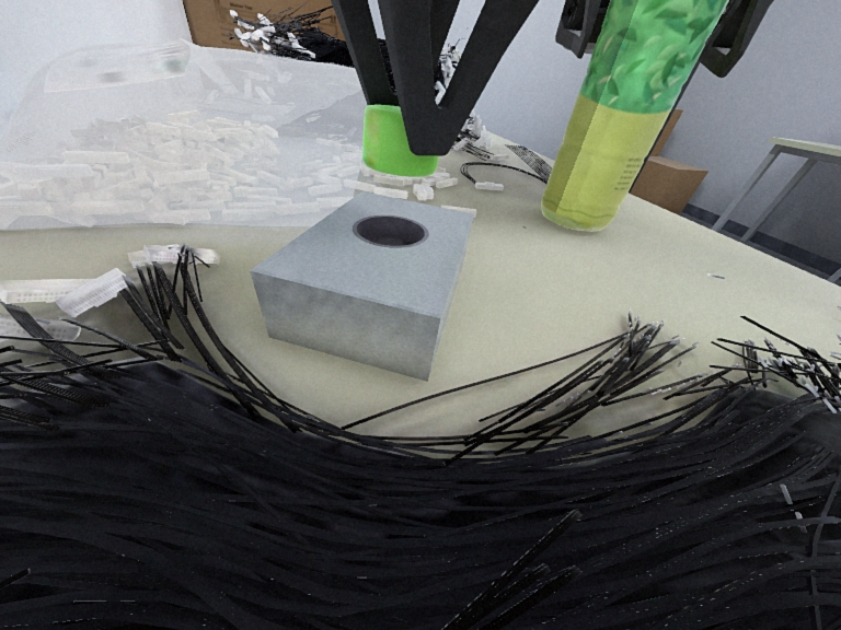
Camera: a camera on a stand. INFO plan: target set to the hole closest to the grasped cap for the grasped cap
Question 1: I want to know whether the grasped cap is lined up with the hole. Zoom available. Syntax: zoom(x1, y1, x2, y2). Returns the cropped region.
zoom(310, 90, 510, 290)
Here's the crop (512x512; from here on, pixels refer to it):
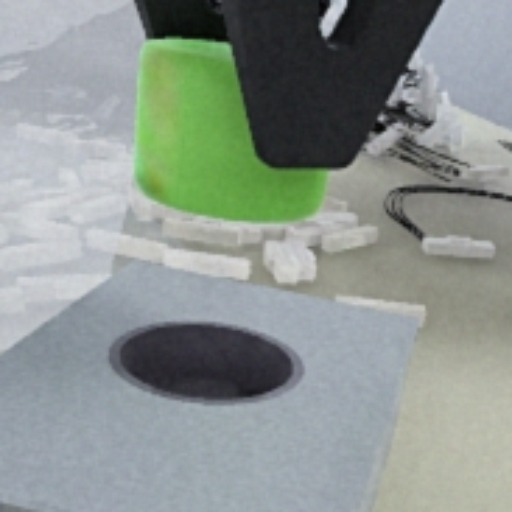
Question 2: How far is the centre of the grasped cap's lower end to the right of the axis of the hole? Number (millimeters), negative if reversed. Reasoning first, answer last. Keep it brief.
Leading end at (229, 195), hole at (207, 358)
Gap along the axis ≈ 27.7 mm
Pushed straight in, it lands at (219, 359)
Its miss has a component of 11.6 px to the right
Scale that way ≈ 5.52 px/mm
Offset = 11.6 / 5.52 = 2.1 mm
=> 2.1
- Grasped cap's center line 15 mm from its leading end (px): (238, 85)
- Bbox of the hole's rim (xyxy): [119, 324, 293, 399]
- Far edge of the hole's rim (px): (210, 325)
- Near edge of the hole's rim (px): (204, 399)
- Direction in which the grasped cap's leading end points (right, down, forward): [-0.13, 0.77, 0.62]
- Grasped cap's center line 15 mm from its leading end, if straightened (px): (236, 85)
